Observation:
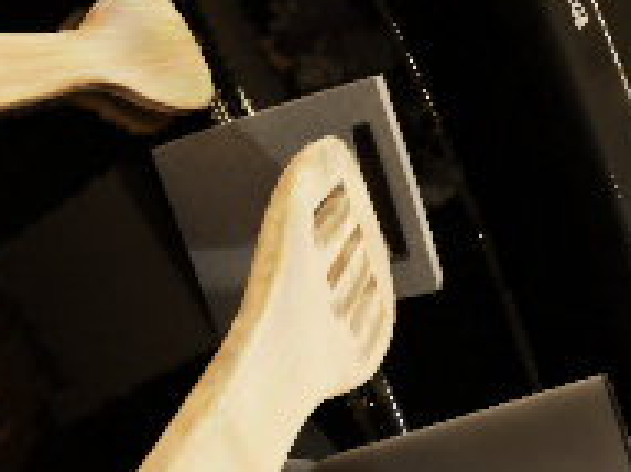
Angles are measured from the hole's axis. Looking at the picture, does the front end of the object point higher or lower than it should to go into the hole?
higher
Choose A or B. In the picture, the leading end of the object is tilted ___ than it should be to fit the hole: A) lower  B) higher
B
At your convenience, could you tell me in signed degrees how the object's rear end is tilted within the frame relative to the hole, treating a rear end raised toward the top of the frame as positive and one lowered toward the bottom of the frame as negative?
-4°
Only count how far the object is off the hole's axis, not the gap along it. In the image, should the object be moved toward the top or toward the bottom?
Top
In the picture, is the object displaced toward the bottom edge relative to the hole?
Yes
